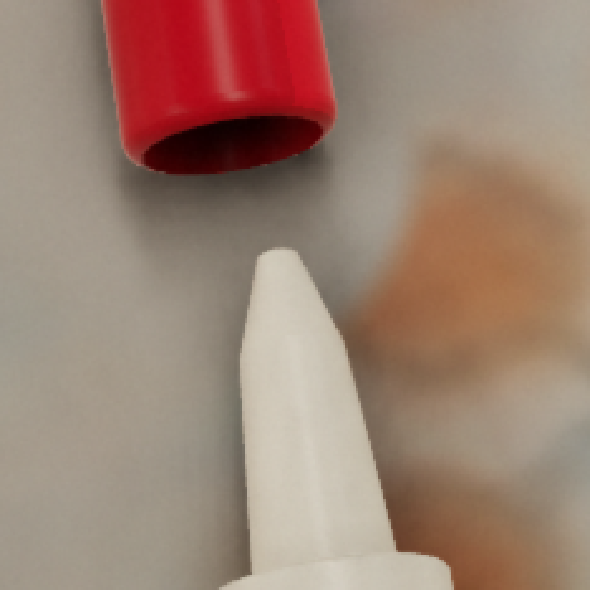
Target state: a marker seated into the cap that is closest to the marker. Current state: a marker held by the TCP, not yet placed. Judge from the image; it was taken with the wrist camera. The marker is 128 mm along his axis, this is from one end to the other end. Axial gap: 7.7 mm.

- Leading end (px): [277, 254]
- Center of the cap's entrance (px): [232, 145]
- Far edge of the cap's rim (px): [237, 170]
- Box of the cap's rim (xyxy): [141, 114, 323, 174]
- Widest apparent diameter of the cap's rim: 184 px
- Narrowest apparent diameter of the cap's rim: 52 px
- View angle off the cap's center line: 74°
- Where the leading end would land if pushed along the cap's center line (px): [260, 156]
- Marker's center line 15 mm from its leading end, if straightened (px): [309, 447]
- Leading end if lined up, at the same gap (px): [249, 246]
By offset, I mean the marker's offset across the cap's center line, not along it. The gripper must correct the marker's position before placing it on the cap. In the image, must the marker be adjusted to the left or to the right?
To the left
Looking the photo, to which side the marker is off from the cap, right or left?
Right
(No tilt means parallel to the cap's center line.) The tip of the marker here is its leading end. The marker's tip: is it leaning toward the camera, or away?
away
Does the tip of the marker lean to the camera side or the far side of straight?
It leans to the far side, by 8°.
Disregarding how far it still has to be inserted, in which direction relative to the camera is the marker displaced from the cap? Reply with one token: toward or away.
away
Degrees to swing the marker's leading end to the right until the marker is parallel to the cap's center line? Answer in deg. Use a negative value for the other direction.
-1
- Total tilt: 8°
